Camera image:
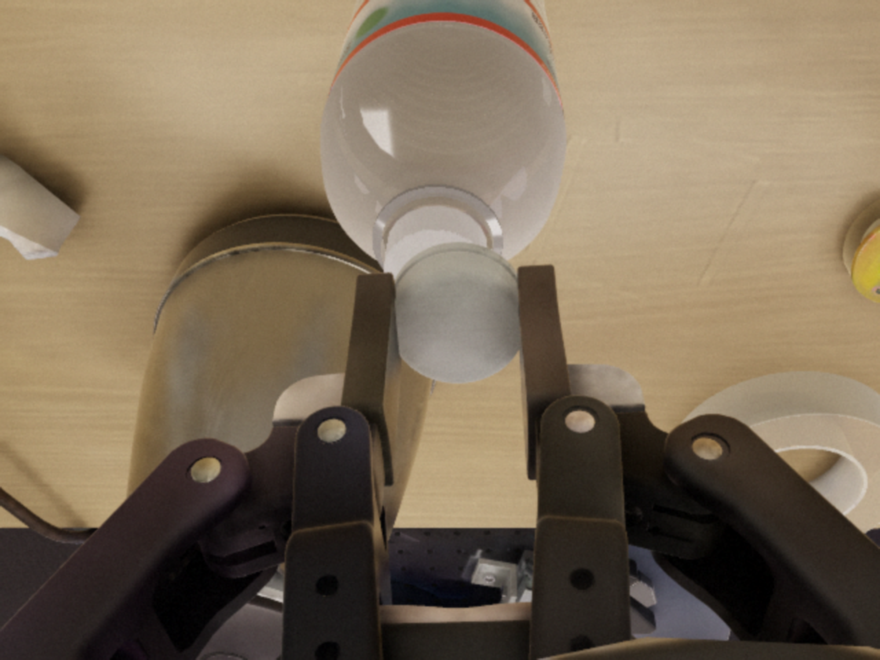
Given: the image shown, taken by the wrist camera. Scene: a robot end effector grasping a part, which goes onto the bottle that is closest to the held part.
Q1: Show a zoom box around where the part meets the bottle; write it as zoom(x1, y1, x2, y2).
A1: zoom(350, 140, 600, 390)
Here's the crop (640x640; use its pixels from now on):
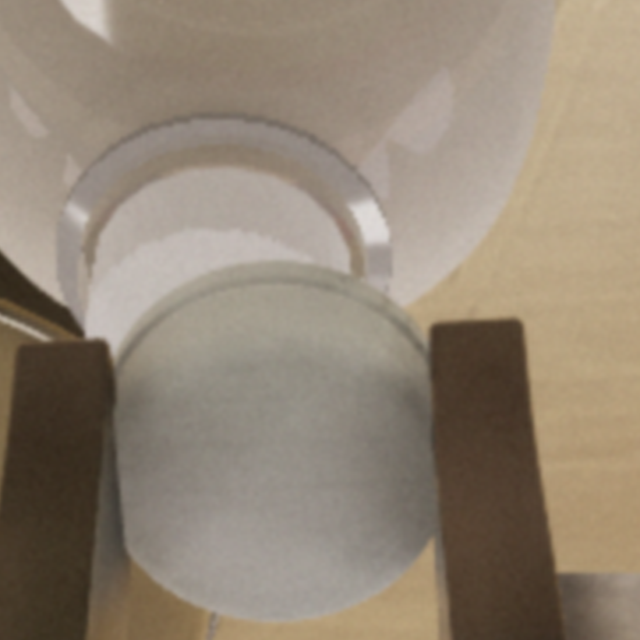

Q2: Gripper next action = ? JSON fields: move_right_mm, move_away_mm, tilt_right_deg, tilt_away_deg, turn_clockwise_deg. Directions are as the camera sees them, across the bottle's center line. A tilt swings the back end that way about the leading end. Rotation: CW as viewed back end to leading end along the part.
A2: {"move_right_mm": -4.9, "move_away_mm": -2.8, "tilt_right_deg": 0, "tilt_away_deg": 9, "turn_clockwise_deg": 0}

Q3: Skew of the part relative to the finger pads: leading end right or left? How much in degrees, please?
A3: 0°

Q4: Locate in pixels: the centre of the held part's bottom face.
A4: (275, 413)

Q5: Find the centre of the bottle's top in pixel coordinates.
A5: (218, 340)

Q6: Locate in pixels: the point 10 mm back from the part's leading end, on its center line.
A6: (275, 478)

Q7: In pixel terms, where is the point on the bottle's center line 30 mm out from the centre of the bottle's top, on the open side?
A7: (203, 592)

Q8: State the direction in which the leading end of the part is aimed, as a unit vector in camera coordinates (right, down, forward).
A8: [0.02, -0.54, 0.84]

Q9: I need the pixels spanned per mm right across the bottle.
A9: 12.1

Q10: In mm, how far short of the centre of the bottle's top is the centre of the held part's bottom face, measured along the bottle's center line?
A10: 6 mm

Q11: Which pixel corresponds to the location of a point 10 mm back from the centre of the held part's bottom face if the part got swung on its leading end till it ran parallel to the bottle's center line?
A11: (273, 494)

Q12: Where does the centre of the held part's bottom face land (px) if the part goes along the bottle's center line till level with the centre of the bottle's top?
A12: (276, 369)
